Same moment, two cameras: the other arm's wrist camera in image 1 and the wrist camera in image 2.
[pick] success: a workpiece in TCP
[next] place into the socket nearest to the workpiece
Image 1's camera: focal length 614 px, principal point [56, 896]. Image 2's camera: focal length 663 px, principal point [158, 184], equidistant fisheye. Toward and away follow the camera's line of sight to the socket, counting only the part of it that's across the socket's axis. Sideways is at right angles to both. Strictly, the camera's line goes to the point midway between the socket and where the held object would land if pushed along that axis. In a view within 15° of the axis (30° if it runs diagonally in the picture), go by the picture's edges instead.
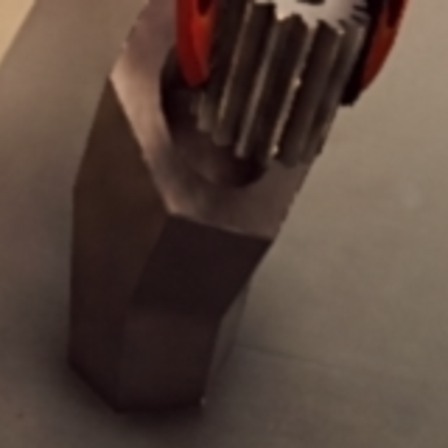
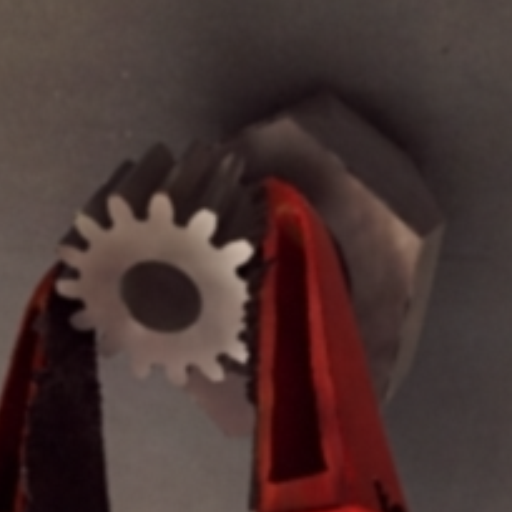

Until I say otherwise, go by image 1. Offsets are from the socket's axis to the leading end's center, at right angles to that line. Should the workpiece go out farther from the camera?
Yes

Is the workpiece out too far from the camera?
No

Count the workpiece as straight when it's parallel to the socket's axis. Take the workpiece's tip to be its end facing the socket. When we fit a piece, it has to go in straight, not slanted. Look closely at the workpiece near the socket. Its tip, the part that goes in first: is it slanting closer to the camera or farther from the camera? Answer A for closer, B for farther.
A

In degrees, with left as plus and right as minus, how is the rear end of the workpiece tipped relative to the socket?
+16°

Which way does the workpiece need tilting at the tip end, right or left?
Left
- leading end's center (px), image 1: [255, 129]
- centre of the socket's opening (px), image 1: [220, 111]
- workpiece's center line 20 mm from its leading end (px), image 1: [288, 22]
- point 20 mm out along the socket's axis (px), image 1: [258, 32]
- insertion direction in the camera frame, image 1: [-0.29, -0.08, 0.96]
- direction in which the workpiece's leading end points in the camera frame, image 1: [-0.15, 0.33, 0.93]
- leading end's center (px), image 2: [194, 232]
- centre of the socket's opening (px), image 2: [258, 288]
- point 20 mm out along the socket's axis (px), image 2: [217, 307]
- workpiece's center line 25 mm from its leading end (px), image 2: [160, 296]
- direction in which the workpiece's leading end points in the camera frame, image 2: [0.30, -0.41, 0.86]
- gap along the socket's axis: 0.0118 m
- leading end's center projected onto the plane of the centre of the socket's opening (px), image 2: [219, 226]
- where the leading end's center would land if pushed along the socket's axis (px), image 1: [234, 169]
